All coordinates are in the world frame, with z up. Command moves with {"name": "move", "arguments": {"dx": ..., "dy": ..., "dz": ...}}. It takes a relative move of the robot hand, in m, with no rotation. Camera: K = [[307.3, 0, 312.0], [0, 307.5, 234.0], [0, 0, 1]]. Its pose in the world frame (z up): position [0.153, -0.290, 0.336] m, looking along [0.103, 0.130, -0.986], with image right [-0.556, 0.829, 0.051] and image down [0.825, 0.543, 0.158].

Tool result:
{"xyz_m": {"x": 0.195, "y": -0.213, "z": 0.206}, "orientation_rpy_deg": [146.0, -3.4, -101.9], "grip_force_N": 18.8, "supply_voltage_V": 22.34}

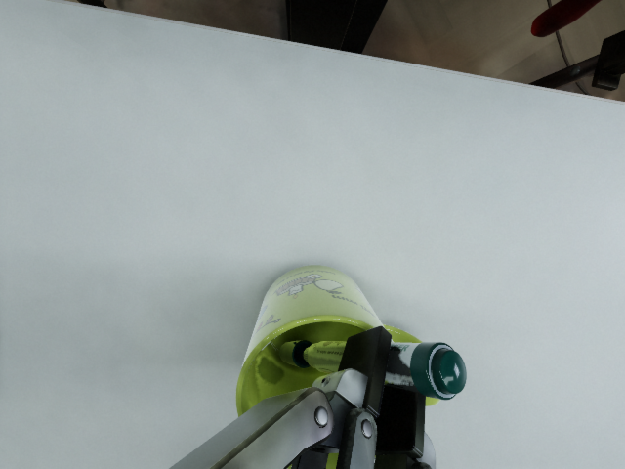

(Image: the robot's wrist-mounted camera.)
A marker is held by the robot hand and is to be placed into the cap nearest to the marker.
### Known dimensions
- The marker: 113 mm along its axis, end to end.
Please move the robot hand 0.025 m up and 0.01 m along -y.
{"name": "move", "arguments": {"dx": 0.000, "dy": -0.010, "dz": 0.025}}

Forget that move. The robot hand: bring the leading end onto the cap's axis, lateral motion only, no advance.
{"name": "move", "arguments": {"dx": -0.001, "dy": 0.003, "dz": -0.001}}

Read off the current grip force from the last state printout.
18.8 N
